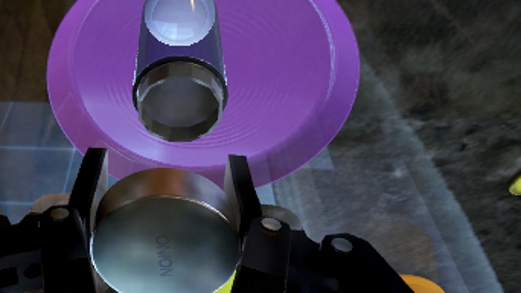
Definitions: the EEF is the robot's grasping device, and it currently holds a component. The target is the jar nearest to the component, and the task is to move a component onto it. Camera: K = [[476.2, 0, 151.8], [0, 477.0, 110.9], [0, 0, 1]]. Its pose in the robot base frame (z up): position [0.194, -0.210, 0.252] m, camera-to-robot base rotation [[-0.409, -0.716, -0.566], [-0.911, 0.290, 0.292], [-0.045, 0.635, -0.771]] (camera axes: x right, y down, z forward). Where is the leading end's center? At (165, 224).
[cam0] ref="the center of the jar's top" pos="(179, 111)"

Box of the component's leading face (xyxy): [95, 167, 236, 274]
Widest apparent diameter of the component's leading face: 140 px
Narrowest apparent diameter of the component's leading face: 107 px
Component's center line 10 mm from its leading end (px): (164, 248)
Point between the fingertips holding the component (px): (165, 170)
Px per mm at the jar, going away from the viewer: 1.8
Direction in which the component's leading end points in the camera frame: [0.04, -0.48, 0.88]
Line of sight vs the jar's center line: 39.4°
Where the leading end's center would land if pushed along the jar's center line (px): (169, 90)

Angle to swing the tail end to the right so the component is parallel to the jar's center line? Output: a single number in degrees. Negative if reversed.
-0.6

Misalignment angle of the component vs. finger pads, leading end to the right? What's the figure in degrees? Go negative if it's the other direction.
-0.1

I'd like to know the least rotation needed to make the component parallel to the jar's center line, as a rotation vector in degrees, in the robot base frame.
[-5, -10, 0]

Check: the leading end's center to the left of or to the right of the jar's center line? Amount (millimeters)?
Left, 5 mm

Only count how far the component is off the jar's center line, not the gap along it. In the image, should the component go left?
No

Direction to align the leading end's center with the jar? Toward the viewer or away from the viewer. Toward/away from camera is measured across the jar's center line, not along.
Away

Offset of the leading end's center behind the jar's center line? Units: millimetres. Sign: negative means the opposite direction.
-11

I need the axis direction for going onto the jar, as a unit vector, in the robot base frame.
[0.00, 0.00, -1.00]

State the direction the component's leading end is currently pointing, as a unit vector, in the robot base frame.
[-0.17, 0.08, -0.98]

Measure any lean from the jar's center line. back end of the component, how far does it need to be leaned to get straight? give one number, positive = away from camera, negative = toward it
+10.6°
